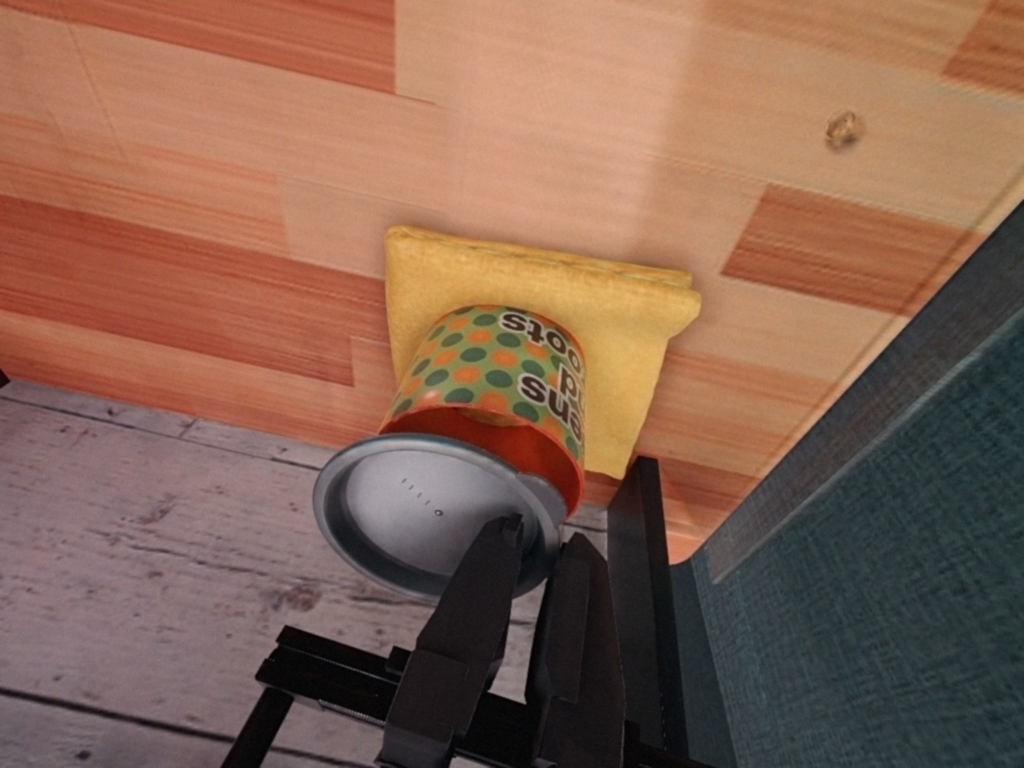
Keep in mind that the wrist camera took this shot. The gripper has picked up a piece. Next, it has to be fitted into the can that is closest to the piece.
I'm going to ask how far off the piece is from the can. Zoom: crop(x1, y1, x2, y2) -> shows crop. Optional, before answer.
crop(210, 230, 720, 740)
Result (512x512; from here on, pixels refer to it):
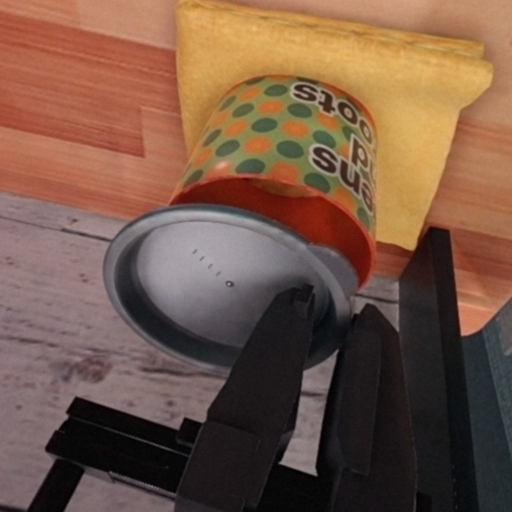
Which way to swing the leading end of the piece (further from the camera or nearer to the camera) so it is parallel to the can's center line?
Nearer
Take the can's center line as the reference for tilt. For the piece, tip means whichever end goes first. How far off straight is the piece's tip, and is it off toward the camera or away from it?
8°, away from the camera
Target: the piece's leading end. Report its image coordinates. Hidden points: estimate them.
[231, 286]
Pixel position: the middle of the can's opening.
[266, 253]
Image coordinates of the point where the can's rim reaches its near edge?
[287, 183]
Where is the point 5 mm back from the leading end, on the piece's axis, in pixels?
[226, 300]
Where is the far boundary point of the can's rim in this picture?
[251, 304]
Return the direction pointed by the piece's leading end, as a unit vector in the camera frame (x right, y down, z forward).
[0.13, -0.55, 0.83]
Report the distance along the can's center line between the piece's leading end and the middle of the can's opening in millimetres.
12.9 mm
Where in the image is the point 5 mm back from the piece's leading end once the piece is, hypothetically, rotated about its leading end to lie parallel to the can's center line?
[226, 302]
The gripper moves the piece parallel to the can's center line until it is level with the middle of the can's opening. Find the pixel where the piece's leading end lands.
[242, 248]
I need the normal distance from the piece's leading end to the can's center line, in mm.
7.3 mm
